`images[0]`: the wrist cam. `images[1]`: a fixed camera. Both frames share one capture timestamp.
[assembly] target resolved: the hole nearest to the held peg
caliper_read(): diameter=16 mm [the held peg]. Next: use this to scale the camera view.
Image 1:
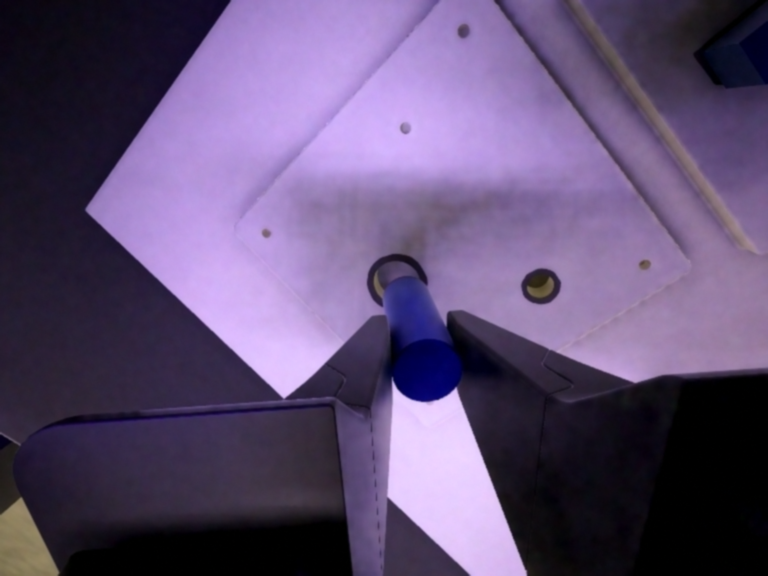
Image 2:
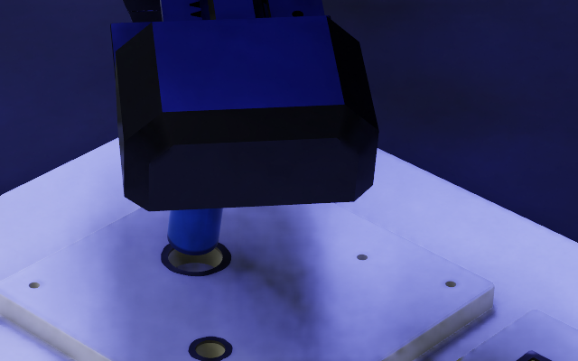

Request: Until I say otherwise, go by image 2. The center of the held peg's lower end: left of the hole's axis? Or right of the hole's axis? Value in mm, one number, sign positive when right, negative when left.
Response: -0.8

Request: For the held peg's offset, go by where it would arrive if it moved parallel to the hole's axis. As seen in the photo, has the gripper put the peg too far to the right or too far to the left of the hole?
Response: It has put it too far to the left.

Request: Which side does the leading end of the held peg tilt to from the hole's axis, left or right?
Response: Left

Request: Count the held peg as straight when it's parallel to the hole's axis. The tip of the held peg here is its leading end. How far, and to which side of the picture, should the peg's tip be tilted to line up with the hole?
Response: 5° to the right

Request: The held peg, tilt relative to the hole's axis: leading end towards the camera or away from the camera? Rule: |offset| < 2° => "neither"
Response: Away

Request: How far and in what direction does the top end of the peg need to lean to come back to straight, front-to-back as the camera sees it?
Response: 12° away from the camera

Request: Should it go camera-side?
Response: No.
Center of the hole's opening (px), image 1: (396, 283)
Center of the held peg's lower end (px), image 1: (406, 298)
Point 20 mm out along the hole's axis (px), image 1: (388, 306)
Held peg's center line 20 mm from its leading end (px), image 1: (412, 321)
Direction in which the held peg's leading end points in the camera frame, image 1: [-0.05, -0.31, 0.95]
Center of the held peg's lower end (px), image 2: (192, 238)
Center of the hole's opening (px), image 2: (195, 256)
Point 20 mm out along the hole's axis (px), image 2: (195, 202)
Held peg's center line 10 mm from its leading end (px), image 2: (195, 214)
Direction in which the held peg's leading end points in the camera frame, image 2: [-0.12, 0.72, 0.68]
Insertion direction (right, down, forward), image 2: [-0.03, 0.85, 0.52]
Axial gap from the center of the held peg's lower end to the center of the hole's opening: 9.9 mm
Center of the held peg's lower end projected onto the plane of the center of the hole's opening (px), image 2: (192, 264)
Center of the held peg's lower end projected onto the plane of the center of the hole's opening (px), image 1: (409, 287)

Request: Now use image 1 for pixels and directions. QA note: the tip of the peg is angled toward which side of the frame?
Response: Left

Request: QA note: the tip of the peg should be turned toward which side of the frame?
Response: Right
